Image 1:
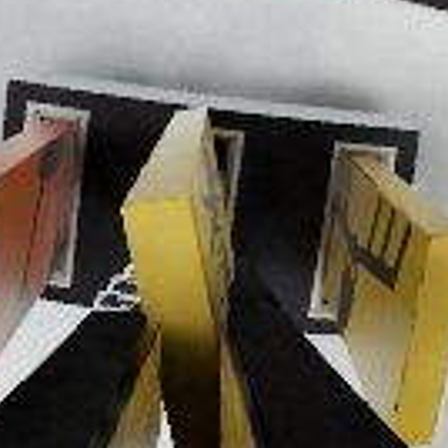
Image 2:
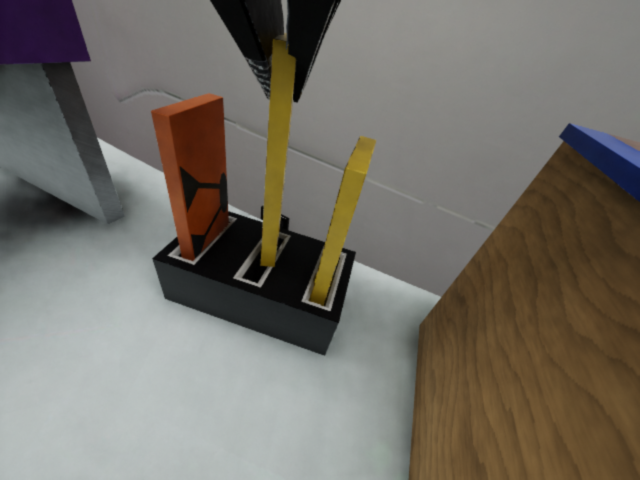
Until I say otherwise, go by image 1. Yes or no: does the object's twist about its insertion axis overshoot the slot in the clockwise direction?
No
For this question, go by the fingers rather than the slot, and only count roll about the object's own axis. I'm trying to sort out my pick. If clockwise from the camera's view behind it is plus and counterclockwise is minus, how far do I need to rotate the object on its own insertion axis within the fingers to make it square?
13.0°
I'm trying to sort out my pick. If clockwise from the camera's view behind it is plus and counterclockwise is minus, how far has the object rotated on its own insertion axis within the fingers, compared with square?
-13.0°
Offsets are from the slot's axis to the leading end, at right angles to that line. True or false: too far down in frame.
False
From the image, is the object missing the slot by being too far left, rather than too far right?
No
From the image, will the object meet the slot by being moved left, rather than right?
Yes
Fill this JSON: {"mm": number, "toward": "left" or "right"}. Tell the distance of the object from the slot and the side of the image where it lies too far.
{"mm": 0.9, "toward": "right"}
